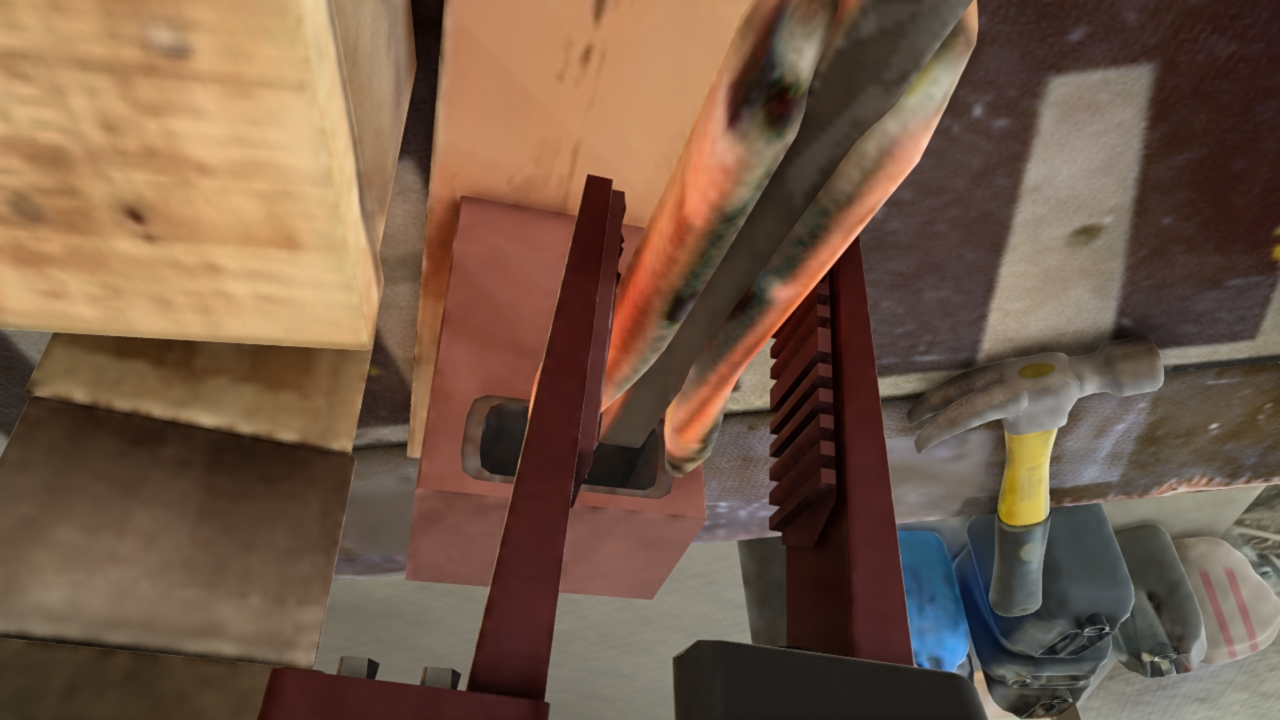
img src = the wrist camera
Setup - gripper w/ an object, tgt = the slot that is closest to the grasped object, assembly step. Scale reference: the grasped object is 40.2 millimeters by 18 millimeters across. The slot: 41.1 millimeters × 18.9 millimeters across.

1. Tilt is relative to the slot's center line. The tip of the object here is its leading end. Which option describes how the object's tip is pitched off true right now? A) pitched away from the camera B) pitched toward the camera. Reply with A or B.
A

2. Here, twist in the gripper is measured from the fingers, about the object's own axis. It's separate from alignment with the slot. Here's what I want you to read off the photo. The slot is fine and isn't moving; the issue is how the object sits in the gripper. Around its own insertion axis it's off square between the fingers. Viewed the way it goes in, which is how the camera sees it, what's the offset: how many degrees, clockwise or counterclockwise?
2 degrees counterclockwise

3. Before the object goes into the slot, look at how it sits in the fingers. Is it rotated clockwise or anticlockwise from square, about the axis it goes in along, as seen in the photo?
It's rotated anticlockwise from square.

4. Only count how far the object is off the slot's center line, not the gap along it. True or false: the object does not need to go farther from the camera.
True

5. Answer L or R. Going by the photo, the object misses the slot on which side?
R

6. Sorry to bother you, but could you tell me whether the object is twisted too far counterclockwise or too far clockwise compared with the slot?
Clockwise

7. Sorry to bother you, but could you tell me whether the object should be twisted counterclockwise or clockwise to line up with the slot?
Counterclockwise

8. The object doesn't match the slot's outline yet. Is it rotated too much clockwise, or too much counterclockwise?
It's rotated too much clockwise.
